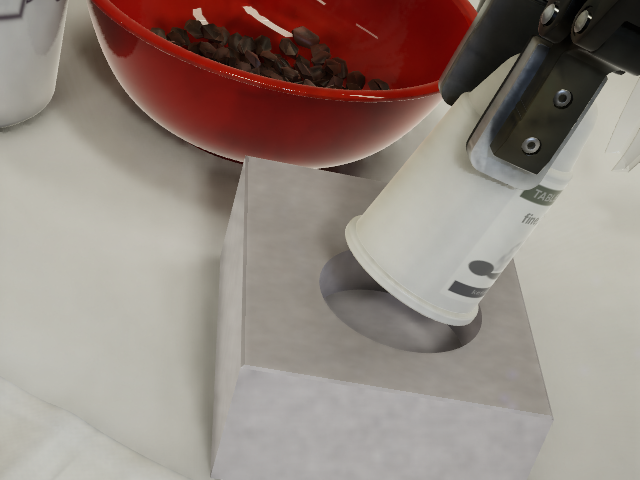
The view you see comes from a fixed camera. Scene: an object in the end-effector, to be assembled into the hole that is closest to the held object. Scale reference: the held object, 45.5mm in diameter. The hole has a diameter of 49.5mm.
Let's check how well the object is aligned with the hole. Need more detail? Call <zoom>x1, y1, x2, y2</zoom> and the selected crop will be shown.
<zoom>220, 90, 540, 410</zoom>
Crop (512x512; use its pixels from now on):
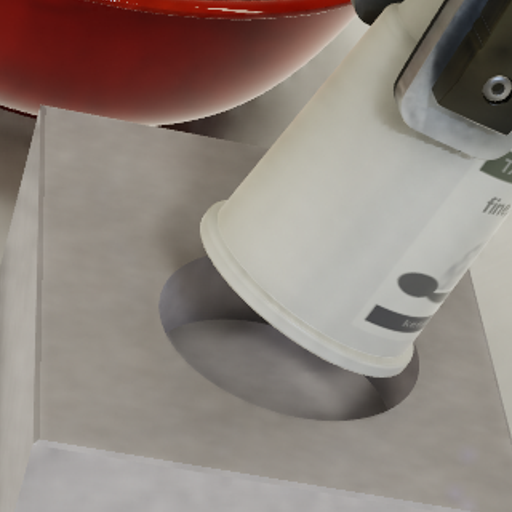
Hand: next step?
Swing the object's upper end 17° left and 12° towards the camera, pivoting on its leading end. Then push it straight in.
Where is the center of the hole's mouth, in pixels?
(289, 332)
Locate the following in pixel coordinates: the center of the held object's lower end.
(302, 292)
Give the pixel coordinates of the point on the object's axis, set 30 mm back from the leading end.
(400, 166)
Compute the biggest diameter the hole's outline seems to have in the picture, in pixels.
270 px
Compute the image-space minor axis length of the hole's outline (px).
153 px
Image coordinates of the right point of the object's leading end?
(404, 365)
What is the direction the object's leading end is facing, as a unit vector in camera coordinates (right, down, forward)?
[-0.55, 0.75, 0.36]
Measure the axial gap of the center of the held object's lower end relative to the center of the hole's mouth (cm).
0.94 cm
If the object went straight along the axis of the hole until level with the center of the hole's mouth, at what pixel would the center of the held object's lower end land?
(288, 333)
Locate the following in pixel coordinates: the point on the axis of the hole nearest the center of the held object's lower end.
(303, 291)
